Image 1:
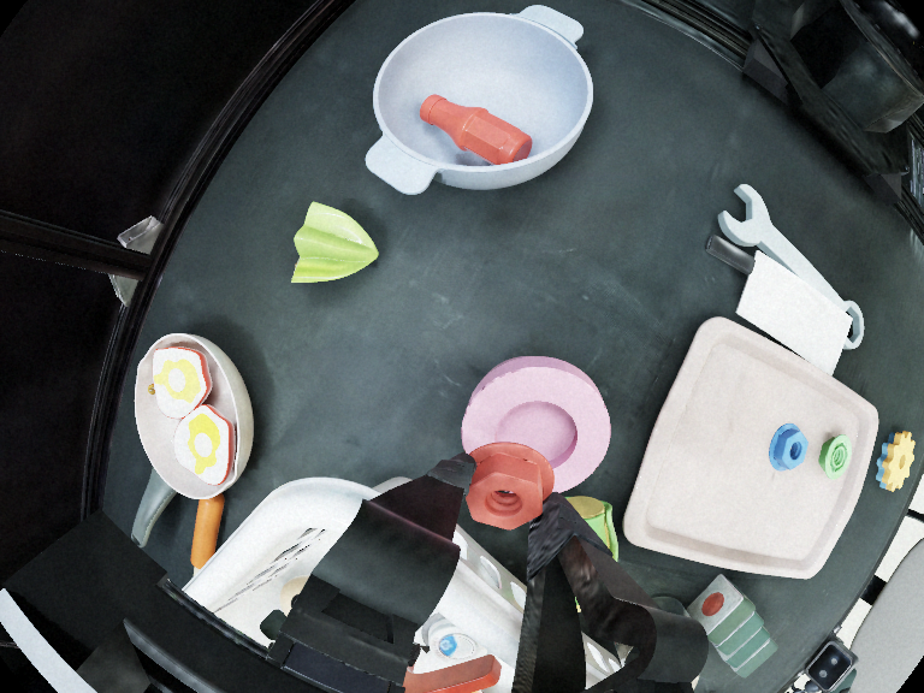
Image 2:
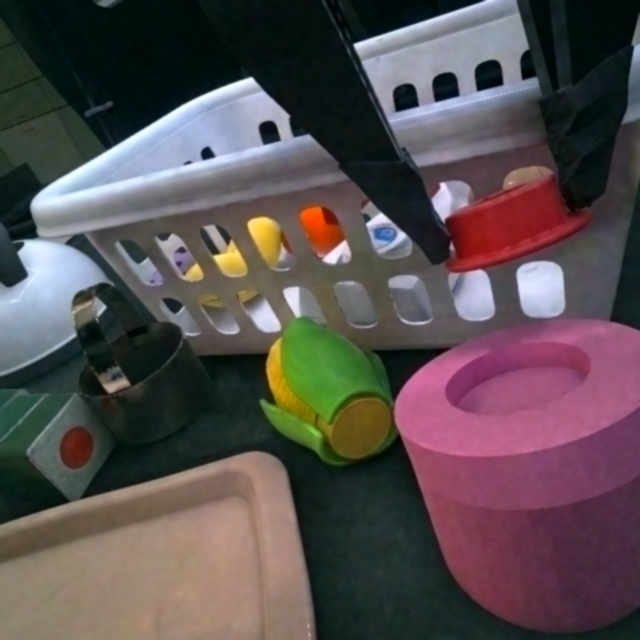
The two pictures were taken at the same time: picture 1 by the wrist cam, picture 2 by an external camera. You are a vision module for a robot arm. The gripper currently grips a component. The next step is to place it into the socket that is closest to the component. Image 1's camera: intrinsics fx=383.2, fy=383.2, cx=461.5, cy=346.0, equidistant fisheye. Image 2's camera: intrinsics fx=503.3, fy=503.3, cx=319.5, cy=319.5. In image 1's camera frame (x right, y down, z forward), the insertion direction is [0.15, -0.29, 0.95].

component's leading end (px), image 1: [506, 479]
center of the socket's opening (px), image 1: [536, 438]
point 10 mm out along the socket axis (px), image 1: [536, 451]
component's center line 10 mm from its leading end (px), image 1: [503, 498]
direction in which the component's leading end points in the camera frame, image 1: [0.16, -0.37, 0.92]
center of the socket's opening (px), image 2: [513, 375]
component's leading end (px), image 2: [515, 245]
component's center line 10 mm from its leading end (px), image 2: [501, 207]
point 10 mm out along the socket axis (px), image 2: [502, 340]
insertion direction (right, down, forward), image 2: [0.38, 0.89, 0.24]
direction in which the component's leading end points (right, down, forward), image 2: [0.39, 0.91, 0.16]
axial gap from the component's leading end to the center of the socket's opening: 30.5 mm
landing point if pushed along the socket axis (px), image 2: [549, 355]
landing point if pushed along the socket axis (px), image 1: [510, 437]
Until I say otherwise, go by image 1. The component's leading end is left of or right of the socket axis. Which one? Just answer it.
left
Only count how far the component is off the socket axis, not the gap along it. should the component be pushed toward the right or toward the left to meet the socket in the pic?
toward the right
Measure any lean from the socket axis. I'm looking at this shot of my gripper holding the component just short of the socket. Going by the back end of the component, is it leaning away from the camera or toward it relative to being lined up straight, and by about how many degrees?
Away from the camera, 5°
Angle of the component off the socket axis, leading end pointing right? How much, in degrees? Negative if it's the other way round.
1
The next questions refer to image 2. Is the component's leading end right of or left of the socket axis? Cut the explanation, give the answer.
right
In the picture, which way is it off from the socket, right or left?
right
